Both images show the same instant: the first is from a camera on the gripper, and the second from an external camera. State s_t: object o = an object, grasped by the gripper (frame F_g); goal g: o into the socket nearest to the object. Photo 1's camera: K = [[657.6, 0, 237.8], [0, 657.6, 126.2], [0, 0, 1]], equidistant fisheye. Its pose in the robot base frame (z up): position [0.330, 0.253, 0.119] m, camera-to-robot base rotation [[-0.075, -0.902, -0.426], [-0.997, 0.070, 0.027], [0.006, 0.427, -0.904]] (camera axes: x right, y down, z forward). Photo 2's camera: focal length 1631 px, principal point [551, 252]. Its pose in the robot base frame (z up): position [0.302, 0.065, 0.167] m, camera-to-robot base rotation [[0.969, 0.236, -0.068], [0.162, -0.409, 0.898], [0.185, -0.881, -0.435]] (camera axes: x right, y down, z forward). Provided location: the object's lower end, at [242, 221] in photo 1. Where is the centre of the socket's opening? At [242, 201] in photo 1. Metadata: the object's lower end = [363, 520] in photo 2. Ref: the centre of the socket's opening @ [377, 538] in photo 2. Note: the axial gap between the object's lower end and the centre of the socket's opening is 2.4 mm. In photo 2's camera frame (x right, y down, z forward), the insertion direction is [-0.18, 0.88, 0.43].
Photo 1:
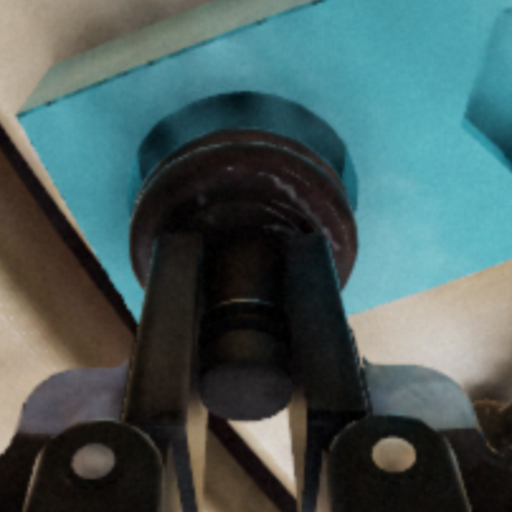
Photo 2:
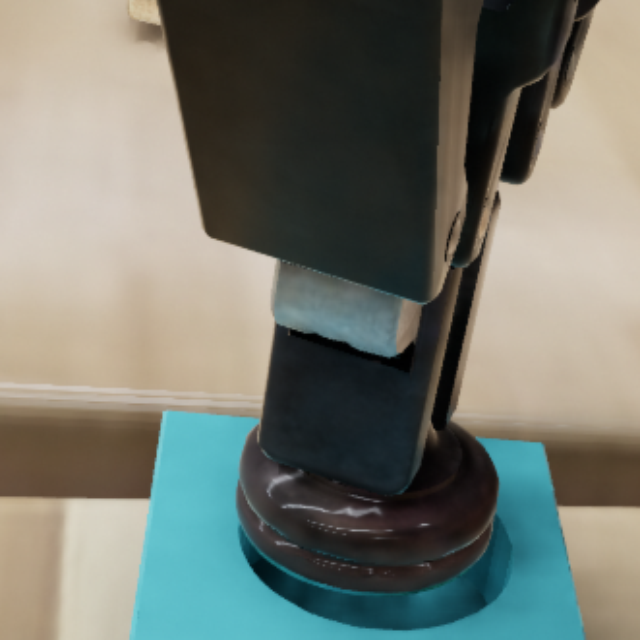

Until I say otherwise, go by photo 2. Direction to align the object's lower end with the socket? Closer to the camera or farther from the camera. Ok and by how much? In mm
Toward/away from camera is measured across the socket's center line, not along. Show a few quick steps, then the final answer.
Photo 2: leading end at [363, 520], socket at [377, 538]
Photo 1: leading end at [242, 221], socket at [242, 201]
Let g be the gap along the axis, d the offset away from photo 2's camera, and s the offset to the right in photo 2
s ≈ -2.4 mm
In photo 2 it looks 2.3 mm out along the axis: 0.8 g + 0.6 d = 2.3
In photo 1 it looks -0.1 mm across the axis (right is positive): -0.98 d - 0.22 s = -0.1
Solving: g = 2.4 mm, d = 0.6 mm
So: Closer, 0.6 mm

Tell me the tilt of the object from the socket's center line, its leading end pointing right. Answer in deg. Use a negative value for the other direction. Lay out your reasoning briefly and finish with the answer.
Leading end at [363, 520]
10 mm back along its center line: [373, 462]
If it were straight, that would be at [373, 462]
The difference has a component of 0.1 px right
At about 7.11 px/mm, that's 0.1 / 7.11 = 0.0 mm
Its tail end leans asin(0.0 / 10) = 0° that way
So: 0

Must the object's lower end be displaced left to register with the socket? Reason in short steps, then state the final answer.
Leading end at [363, 520], socket at [377, 538]
Gap along the axis ≈ 2.4 mm
Pushed straight in, it lands at [361, 533]
Its miss has a component of 16.7 px left
Scale that way ≈ 6.95 px/mm
Offset = 16.7 / 6.95 = 2.4 mm
So: No
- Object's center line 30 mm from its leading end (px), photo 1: [244, 347]
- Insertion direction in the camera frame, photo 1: [-0.01, -0.43, 0.90]
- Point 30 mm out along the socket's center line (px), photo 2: [407, 361]
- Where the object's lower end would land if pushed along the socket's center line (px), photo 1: [242, 213]
